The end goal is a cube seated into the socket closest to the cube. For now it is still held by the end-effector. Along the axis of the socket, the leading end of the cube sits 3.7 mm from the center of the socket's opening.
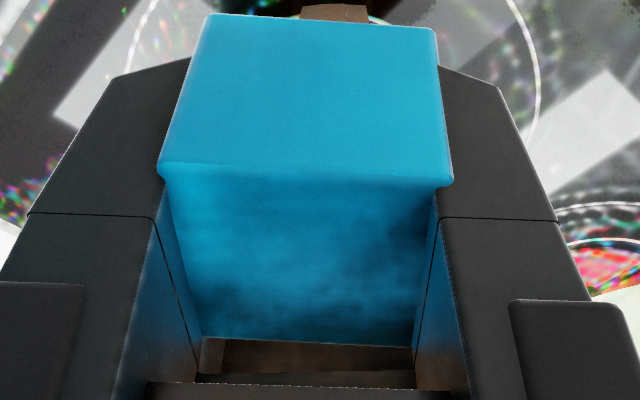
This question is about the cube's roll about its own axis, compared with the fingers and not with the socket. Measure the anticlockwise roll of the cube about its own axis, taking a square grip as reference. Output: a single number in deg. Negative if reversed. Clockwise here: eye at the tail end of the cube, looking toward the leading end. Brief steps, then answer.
Across its leading end, its midline runs from (199, 247) to (411, 265)
Square in the fingers, that would run from (199, 251) to (411, 261)
So it's rolled about 3° clockwise
Answer: -3

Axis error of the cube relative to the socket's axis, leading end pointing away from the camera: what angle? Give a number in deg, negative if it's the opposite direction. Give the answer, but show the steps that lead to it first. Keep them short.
Leading end at (305, 256)
20 mm back along its center line: (313, 150)
If it were straight, that would be at (297, 148)
The difference has a component of 2.6 px nearer to the camera
At about 5.15 px/mm, that's 2.6 / 5.15 = 0.5 mm
Its tail end leans asin(0.5 / 20) = 1° that way, so its leading end points further from the camera
Answer: 1

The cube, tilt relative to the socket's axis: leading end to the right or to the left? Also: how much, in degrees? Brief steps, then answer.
Leading end at (305, 256)
20 mm back along its center line: (313, 150)
If it were straight, that would be at (297, 148)
The difference has a component of 16.6 px to the right
At about 8.12 px/mm, that's 16.6 / 8.12 = 2.0 mm
Its tail end leans asin(2.0 / 20) = 6° that way, so its leading end points to the left
Answer: 6° left

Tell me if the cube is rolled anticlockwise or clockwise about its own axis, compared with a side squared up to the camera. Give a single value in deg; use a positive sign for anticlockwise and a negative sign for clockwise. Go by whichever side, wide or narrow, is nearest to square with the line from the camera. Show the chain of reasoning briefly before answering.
Across its leading end, its midline runs from (199, 247) to (411, 265)
Square to the camera, that would run from (199, 248) to (411, 264)
So it's rolled about 1° clockwise
Answer: -1

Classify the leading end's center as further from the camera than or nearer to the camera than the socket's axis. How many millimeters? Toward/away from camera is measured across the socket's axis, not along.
0.6 mm further

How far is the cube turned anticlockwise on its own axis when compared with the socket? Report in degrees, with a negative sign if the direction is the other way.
-1

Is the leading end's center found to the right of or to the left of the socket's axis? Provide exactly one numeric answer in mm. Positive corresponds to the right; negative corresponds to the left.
-2.2

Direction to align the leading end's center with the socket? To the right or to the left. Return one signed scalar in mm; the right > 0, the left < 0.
2.2
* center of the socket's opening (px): (322, 275)
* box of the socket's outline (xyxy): [193, 196, 445, 375]
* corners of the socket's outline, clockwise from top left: (226, 197), (425, 196), (445, 375), (193, 372)
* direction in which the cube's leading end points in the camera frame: [-0.06, 0.71, 0.70]
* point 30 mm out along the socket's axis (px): (312, 108)
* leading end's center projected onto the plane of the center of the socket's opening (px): (307, 273)
